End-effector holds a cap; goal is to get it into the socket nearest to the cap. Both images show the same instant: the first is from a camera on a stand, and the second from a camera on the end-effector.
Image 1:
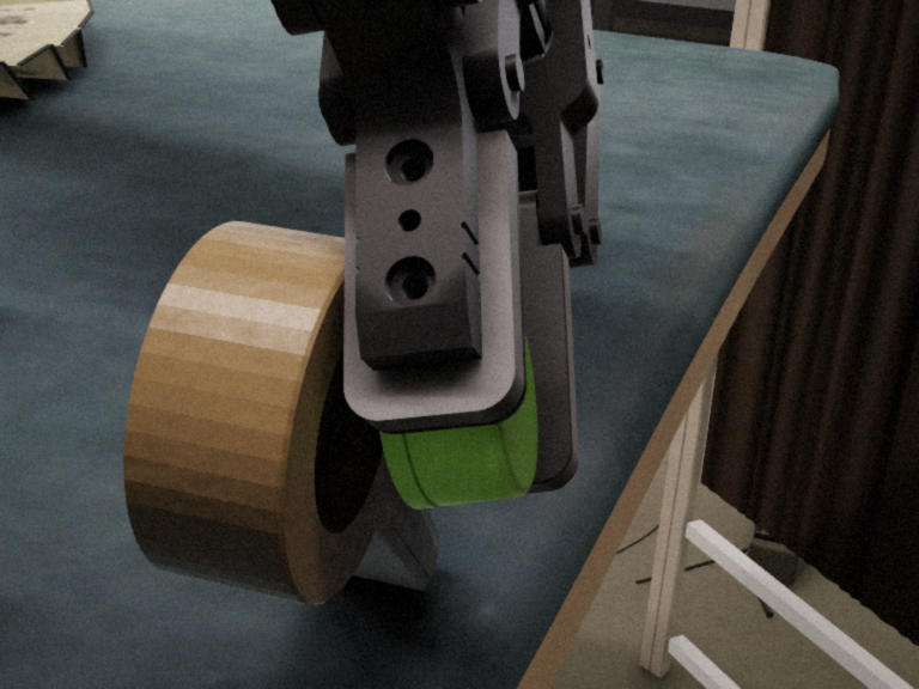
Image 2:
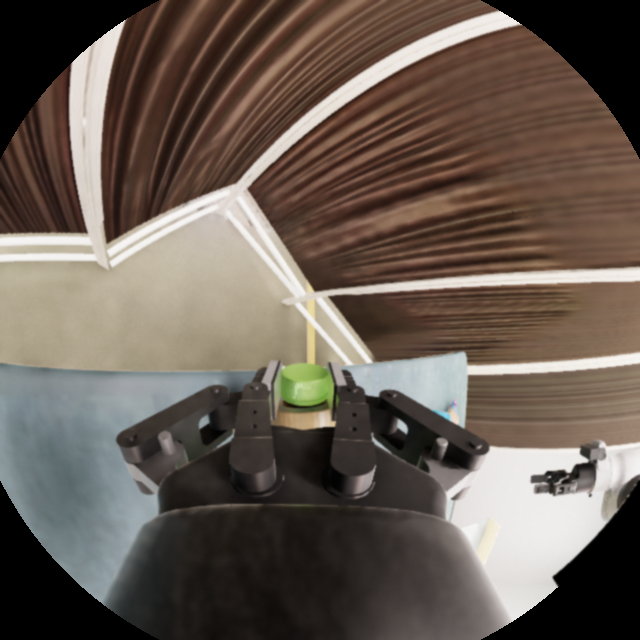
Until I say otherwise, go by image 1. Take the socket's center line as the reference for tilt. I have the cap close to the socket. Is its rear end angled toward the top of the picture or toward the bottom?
Top
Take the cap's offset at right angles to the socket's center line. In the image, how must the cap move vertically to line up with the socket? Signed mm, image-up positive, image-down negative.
-4.6 mm
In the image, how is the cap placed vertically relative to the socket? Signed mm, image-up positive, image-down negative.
+4.6 mm
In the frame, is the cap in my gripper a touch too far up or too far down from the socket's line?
up
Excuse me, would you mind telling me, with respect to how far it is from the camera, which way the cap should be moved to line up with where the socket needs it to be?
Nearer the camera
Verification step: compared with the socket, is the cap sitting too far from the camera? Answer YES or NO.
YES
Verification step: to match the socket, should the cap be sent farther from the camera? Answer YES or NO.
NO
